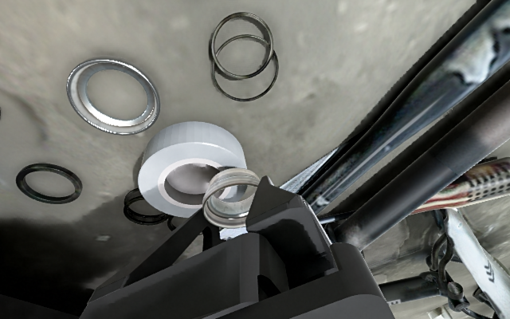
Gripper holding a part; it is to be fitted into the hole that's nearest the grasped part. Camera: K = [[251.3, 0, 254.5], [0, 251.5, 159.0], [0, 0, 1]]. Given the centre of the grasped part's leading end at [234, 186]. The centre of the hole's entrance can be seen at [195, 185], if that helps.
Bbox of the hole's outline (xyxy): [164, 163, 226, 205]
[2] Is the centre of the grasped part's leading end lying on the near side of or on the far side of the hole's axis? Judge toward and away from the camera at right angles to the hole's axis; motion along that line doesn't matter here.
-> Near side
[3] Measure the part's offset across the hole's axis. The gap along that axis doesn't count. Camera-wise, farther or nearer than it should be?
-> Nearer
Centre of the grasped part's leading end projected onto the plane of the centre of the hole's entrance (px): [233, 175]
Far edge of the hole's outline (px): [198, 204]
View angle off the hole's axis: 46 deg
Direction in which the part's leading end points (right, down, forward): [-0.17, -0.64, 0.75]
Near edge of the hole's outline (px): [192, 163]
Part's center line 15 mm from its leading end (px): [237, 204]
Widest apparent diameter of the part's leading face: 52 px
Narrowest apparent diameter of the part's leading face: 36 px
